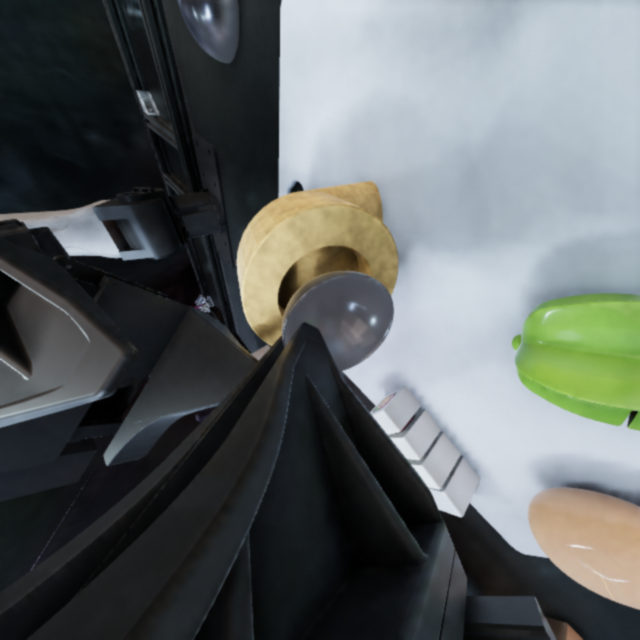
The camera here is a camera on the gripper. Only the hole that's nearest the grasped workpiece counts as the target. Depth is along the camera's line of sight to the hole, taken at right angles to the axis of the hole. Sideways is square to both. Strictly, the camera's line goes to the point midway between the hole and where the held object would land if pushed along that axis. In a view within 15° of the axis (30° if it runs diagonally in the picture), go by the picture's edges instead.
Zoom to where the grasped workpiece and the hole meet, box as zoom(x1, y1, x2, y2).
zoom(230, 170, 430, 370)
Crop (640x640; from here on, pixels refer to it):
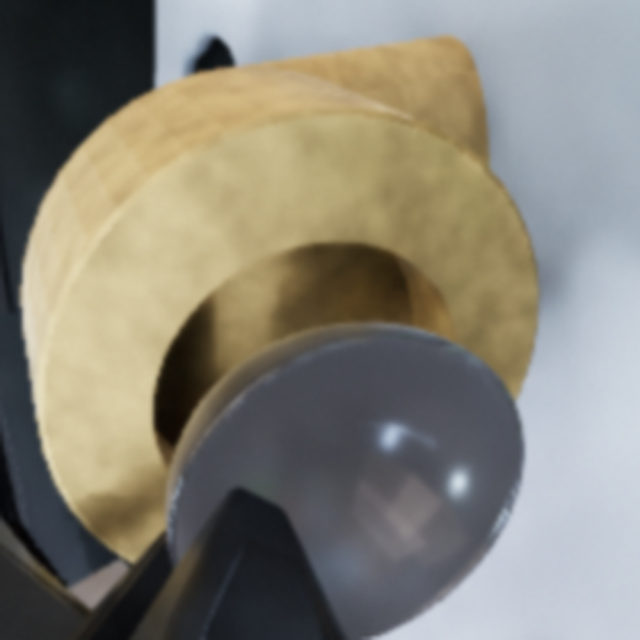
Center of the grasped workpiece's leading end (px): [297, 424]

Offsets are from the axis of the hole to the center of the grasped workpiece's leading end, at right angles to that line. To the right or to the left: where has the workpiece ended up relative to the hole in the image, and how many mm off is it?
To the left, 5 mm
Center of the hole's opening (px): [313, 399]
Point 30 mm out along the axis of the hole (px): [396, 512]

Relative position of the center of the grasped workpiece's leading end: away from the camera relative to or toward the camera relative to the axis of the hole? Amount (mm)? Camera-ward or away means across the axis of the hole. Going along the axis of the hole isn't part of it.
Away, 2 mm

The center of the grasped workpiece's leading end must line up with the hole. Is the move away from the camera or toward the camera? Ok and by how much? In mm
Toward, 2 mm

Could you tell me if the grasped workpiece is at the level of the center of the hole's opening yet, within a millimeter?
Yes
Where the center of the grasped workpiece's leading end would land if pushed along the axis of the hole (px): [295, 422]
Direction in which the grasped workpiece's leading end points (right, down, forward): [-0.31, -0.53, 0.79]

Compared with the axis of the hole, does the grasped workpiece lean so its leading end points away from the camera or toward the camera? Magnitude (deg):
Away, 5.1°

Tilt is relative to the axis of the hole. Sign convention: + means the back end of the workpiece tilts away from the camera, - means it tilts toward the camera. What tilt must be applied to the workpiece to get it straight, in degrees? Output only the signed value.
+5.1
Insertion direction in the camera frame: [-0.34, -0.58, 0.74]
